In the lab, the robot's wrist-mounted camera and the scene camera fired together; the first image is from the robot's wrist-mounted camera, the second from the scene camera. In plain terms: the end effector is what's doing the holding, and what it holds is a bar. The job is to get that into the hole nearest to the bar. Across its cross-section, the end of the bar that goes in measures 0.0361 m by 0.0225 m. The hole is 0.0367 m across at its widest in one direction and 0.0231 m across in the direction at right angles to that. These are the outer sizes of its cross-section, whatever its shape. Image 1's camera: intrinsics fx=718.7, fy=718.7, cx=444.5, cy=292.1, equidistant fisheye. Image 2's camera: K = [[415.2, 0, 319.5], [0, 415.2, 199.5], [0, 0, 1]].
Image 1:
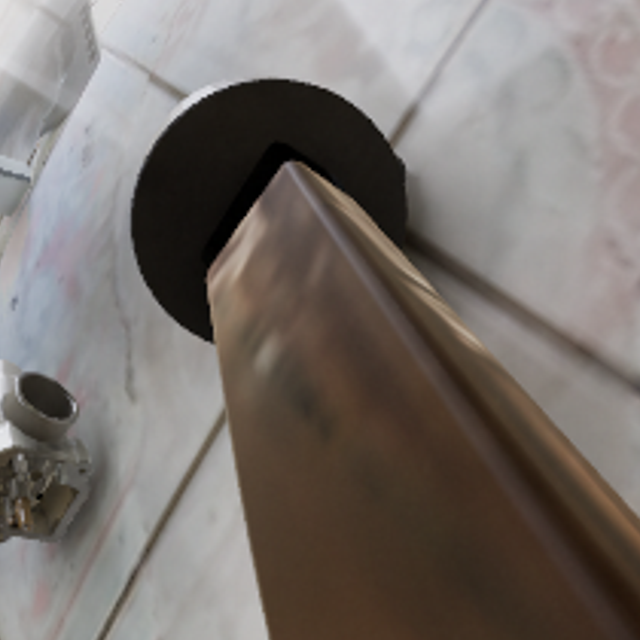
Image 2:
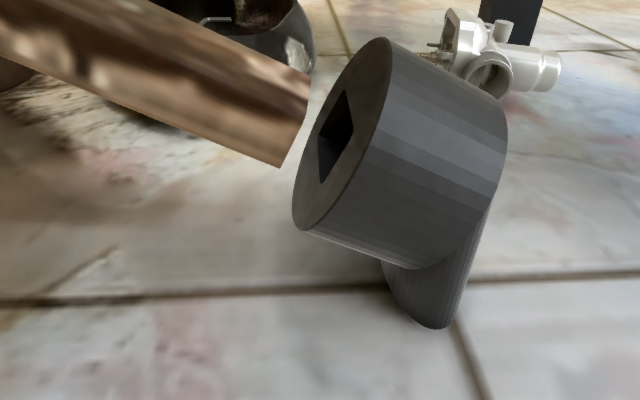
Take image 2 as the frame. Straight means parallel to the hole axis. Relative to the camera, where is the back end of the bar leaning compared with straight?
Away from the camera
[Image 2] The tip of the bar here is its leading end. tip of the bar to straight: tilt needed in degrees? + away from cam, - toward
+4°
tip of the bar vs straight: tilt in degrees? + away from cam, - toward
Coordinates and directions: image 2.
-4°
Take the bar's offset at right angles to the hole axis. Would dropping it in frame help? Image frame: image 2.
No
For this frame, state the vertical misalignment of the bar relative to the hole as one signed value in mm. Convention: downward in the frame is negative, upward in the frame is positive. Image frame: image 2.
-0.7 mm
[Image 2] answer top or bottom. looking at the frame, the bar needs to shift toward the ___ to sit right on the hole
top
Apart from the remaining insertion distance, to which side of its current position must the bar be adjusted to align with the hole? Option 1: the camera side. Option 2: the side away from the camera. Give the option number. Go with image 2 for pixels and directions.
1
